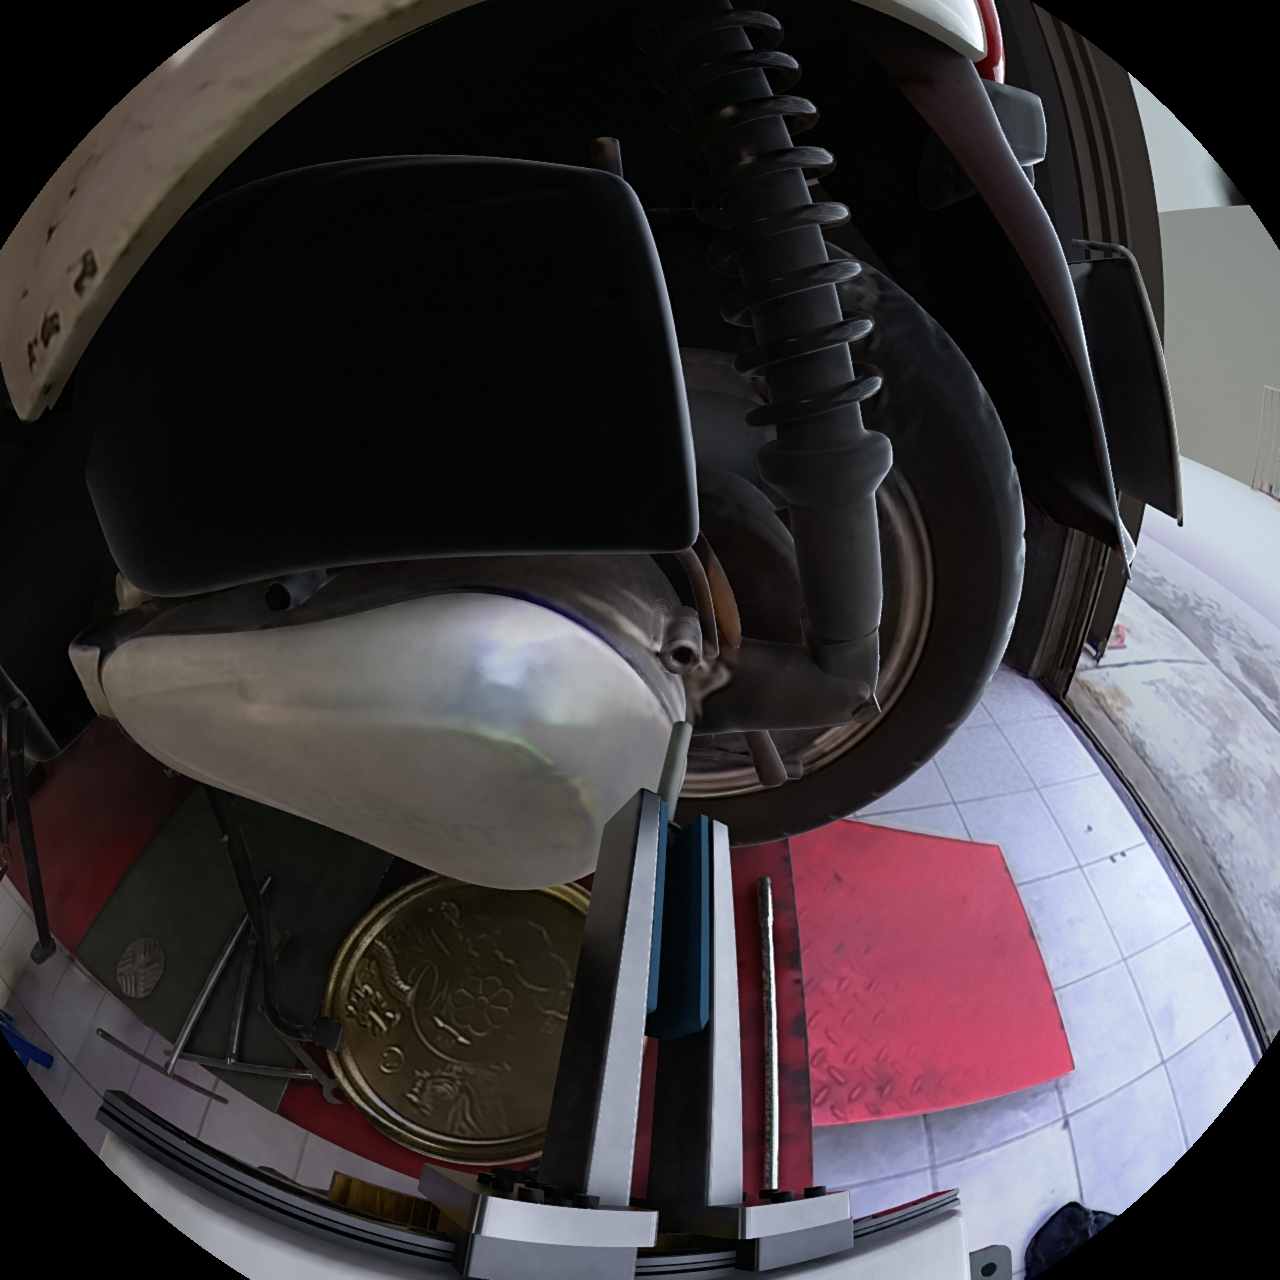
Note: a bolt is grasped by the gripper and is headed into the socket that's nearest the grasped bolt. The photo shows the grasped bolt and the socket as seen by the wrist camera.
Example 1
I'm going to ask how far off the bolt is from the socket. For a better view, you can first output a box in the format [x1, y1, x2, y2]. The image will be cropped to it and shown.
[590, 610, 780, 800]
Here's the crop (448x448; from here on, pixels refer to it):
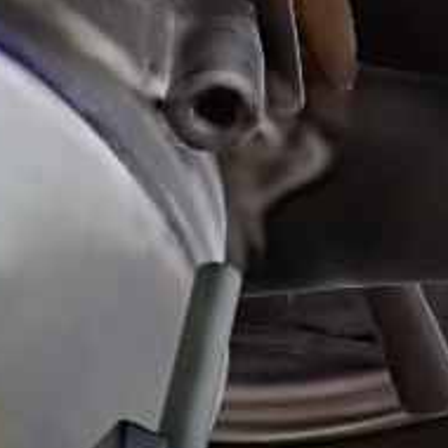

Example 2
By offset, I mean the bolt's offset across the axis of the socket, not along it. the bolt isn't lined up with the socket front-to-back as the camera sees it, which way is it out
back, away from the camera

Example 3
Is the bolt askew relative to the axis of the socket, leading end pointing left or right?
Right

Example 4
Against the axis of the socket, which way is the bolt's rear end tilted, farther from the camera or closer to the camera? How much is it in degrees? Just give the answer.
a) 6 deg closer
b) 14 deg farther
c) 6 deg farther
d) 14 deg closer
b

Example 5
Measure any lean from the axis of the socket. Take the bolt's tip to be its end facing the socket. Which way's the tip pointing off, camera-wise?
Toward the camera.
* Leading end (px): (219, 273)
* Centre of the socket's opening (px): (213, 113)
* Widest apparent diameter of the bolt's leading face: 46 px
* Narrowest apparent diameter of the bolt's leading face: 27 px
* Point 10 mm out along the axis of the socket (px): (210, 152)
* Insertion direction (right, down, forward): [0.10, -0.51, 0.85]
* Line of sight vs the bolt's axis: 55 deg
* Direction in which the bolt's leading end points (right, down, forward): [0.22, -0.69, 0.69]
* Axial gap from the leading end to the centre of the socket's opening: 33.3 mm
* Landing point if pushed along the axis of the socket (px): (226, 128)
